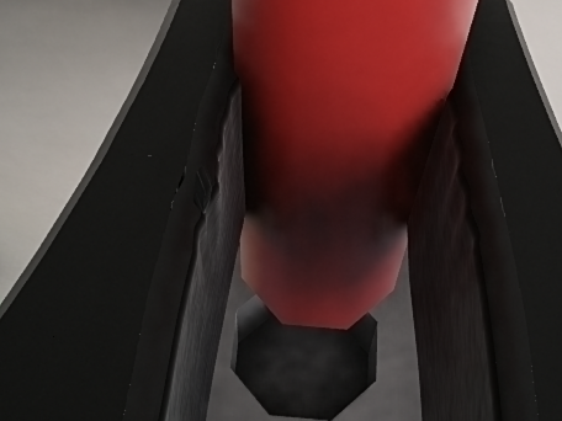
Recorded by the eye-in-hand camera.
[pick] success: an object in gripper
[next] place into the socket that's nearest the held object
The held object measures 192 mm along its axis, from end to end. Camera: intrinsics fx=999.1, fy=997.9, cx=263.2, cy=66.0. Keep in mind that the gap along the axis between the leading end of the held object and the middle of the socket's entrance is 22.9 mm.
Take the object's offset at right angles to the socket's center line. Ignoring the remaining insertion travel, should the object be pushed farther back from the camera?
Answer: No.
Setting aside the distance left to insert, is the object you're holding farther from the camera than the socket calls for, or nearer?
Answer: Farther
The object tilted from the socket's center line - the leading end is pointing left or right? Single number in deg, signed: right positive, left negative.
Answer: 0.1
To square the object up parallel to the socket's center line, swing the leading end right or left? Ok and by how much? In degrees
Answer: left, 0.1°
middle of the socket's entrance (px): (304, 344)
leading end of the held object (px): (318, 257)
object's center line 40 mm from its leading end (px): (341, 71)
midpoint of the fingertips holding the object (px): (337, 62)
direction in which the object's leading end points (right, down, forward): [0.00, 0.57, 0.82]
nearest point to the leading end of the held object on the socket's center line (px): (312, 280)
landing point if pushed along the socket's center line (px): (310, 323)
